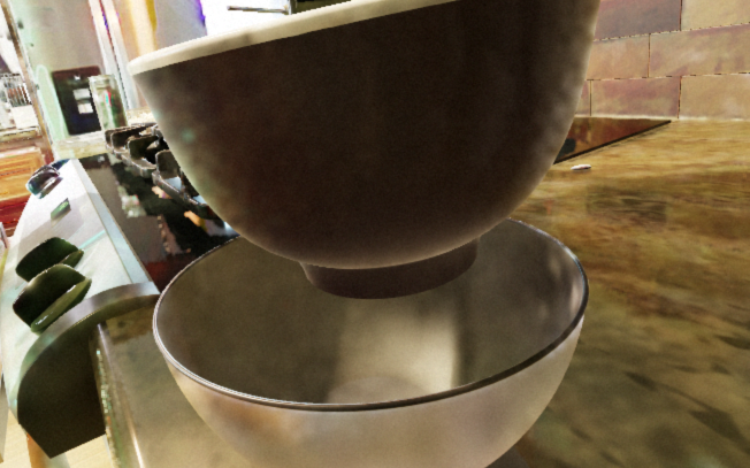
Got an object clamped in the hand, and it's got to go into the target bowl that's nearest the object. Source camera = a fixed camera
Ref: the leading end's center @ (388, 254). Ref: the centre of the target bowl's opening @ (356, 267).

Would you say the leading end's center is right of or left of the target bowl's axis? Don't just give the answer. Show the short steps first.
Leading end at (388, 254), target bowl at (356, 267)
Gap along the axis ≈ 2.9 mm
Pushed straight in, it lands at (389, 263)
Its miss has a component of 32.4 px right
Scale that way ≈ 3.3 px/mm
Offset = 32.4 / 3.3 = 9.8 mm
=> right
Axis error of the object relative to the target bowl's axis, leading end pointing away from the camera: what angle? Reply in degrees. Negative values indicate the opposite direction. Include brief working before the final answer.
If it were straight, the object would be seen about 66° from end-on
It's seen about 65° from end-on
Its rear end leans 66 - 65 = 1° closer to the camera, so its leading end points farther from the camera
=> 1
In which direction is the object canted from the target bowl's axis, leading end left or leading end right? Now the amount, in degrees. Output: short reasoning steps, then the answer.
Leading end at (388, 254)
50 mm back along its center line: (362, 87)
If it were straight, that would be at (371, 85)
The difference has a component of 9.7 px left
At about 3.74 px/mm, that's 9.7 / 3.74 = 2.6 mm
Its rear end leans asin(2.6 / 50) = 3° that way, so its leading end points right
=> 3° right
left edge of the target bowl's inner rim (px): (170, 284)
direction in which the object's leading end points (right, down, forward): [0.19, 0.93, 0.31]
